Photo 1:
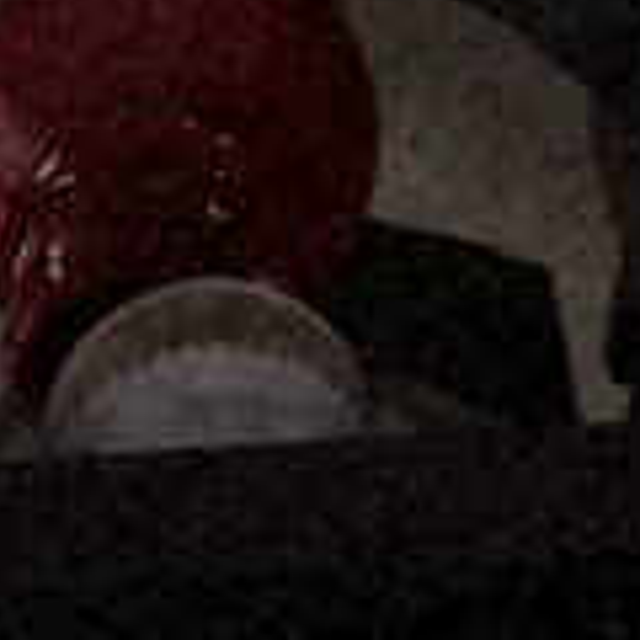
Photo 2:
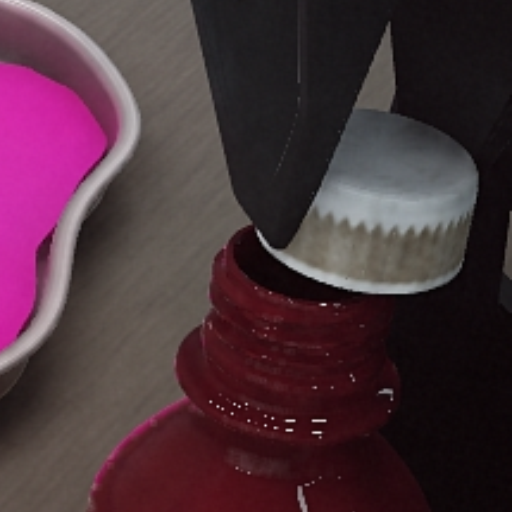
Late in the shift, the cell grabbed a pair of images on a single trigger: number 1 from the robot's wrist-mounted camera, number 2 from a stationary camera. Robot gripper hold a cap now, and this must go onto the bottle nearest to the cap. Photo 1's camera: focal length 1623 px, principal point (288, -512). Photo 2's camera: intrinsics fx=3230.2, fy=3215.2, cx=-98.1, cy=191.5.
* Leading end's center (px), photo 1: (208, 438)
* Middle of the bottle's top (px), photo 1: (137, 390)
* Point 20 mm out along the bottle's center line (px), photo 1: (120, 547)
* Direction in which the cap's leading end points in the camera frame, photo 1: [-0.09, -0.05, 0.99]
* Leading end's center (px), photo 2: (358, 242)
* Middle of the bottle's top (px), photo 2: (307, 260)
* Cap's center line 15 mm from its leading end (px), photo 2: (378, 151)
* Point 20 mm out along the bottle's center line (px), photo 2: (327, 142)
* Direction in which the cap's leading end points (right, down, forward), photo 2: [-0.12, 0.88, 0.47]
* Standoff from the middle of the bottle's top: 3.1 mm
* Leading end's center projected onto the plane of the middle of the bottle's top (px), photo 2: (355, 260)
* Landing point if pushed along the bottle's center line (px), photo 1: (208, 416)
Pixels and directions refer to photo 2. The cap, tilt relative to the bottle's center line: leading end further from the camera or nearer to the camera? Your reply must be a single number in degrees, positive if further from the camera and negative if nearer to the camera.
-3
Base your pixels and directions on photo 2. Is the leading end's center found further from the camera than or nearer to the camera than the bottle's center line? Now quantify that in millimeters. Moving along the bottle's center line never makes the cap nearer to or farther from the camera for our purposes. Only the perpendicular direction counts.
Further, 2.3 mm
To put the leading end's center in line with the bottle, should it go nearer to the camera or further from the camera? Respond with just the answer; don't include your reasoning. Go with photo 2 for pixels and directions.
Nearer
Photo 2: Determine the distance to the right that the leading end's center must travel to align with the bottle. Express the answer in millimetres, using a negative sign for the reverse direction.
-6.8
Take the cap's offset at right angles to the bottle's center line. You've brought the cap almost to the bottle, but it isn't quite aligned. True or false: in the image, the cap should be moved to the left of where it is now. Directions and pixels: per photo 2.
True
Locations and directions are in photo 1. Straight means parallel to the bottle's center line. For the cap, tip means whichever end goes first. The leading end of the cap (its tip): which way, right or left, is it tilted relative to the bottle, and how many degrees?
Left, 3°
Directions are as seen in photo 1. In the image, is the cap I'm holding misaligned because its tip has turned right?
No
